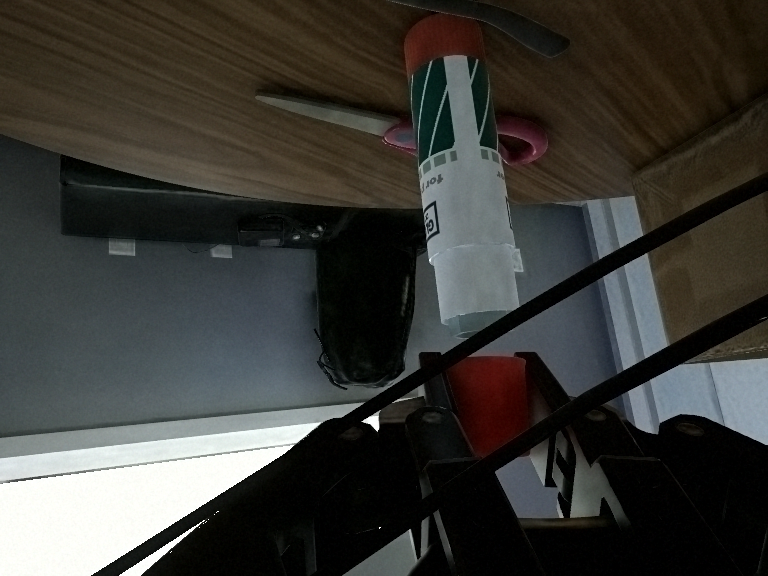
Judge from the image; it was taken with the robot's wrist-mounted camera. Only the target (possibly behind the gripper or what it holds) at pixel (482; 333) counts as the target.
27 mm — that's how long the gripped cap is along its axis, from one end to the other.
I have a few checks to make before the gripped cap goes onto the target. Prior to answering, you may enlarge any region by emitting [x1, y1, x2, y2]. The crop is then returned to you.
[340, 300, 550, 510]
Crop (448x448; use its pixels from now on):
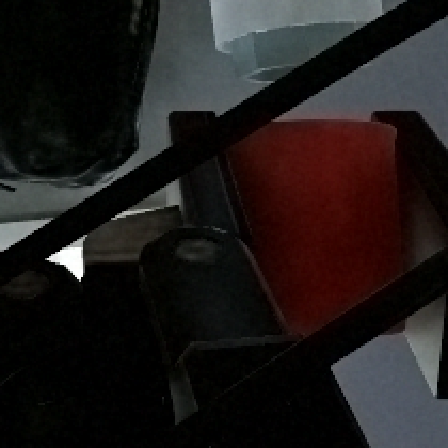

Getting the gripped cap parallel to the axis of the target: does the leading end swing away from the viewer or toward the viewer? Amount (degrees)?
Toward, 2 deg

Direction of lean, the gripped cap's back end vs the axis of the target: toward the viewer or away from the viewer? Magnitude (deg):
Toward, 2 deg

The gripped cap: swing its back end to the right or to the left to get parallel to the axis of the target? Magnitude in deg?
Right, 4 deg

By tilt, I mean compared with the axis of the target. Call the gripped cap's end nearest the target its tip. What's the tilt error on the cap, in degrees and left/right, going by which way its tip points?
4° right
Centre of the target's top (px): (303, 71)
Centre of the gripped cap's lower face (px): (298, 132)
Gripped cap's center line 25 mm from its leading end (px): (309, 321)
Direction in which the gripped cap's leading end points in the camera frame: [-0.01, -0.97, 0.26]
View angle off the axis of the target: 82 deg
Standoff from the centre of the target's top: 0.008 m
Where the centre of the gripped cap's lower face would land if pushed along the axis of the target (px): (290, 73)
